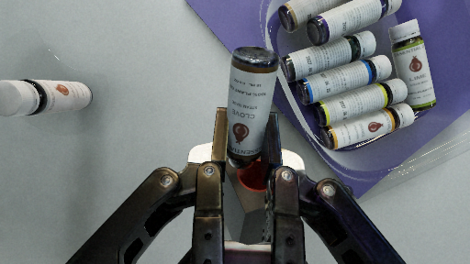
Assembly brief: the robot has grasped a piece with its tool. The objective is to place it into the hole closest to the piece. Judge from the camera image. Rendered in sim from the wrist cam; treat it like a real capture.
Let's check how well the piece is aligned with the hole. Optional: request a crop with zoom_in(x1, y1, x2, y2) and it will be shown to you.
zoom_in(150, 20, 360, 230)
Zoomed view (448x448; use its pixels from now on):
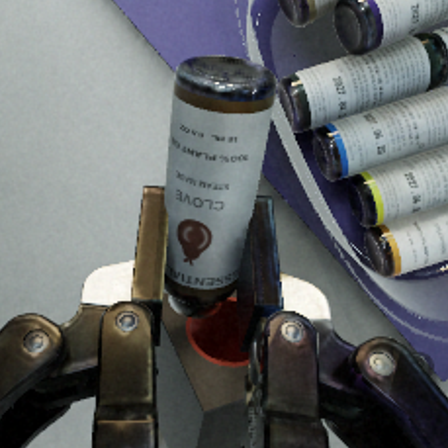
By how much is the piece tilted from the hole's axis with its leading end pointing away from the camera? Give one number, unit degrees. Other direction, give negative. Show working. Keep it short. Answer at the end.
If it were straight, the piece would be seen about 40° from end-on
It's seen about 49° from end-on
Its rear end leans 49 - 40 = 9° away from the camera, so its leading end points towards the camera
Final answer: -9
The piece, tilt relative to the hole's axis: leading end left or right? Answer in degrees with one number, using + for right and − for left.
1
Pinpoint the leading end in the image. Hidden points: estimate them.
(195, 299)
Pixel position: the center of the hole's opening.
(228, 329)
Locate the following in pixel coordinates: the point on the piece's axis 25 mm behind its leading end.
(204, 231)
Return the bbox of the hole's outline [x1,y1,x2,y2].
[190, 299, 266, 362]
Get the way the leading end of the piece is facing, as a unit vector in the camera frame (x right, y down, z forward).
[-0.09, 0.82, 0.57]
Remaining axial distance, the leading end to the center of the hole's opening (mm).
13.8 mm
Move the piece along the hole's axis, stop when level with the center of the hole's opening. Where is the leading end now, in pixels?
(190, 327)
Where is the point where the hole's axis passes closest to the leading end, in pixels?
(235, 302)
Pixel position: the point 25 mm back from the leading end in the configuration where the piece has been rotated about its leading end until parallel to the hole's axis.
(204, 241)
